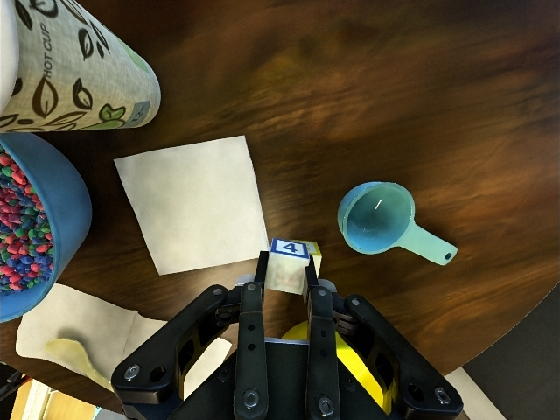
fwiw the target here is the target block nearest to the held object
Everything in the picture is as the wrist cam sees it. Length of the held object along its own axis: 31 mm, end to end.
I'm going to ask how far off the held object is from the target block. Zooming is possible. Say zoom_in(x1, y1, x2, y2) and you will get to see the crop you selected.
zoom_in(240, 180, 360, 300)
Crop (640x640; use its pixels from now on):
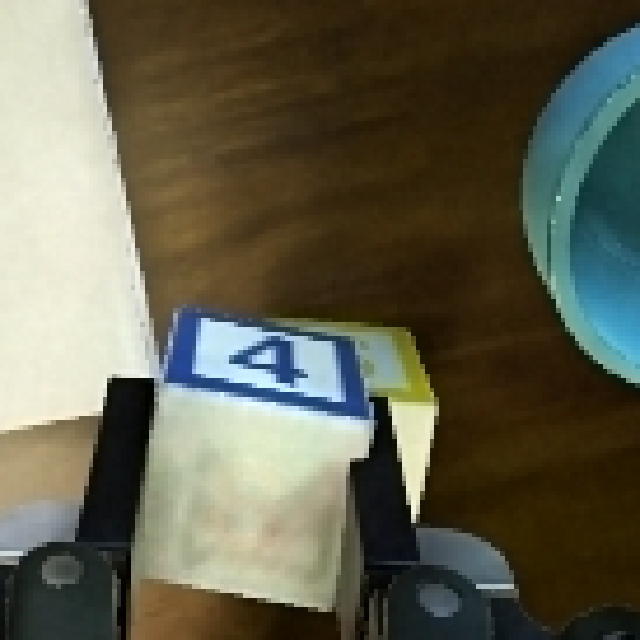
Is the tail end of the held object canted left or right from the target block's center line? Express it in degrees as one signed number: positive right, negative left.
-1
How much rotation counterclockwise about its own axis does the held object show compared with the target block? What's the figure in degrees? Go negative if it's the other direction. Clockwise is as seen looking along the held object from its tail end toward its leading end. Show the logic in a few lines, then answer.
Across its leading end, its midline runs from (161, 390) to (339, 421)
Matched to the target block, that would run from (160, 396) to (340, 415)
So it's rolled about 4° clockwise
So: -4
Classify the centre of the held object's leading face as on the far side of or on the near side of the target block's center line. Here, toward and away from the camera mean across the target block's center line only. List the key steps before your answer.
Leading end at (250, 405), target block at (340, 474)
Gap along the axis ≈ 2.3 mm
Pushed straight on, it lands at (250, 398)
Its miss has a component of 85.8 px to the near side
Scale that way ≈ 5.26 px/mm
Offset = 85.8 / 5.26 = 16.3 mm
So: near side
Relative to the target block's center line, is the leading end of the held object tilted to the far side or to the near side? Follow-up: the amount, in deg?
5° to the far side
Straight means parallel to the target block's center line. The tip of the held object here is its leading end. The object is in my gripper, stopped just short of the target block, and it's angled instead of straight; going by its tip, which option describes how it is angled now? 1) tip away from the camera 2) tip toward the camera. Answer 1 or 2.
1
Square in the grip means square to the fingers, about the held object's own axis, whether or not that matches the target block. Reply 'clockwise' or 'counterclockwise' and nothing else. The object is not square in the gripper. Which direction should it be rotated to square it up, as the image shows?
counterclockwise
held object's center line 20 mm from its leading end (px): (251, 464)
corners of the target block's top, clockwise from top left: (263, 388), (440, 404), (413, 556), (244, 541)
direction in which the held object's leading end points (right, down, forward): [0.03, -0.21, 0.98]
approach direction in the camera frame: [0.00, -0.29, 0.96]
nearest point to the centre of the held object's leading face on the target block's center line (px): (342, 481)
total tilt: 5°
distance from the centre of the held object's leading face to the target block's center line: 21.1 mm
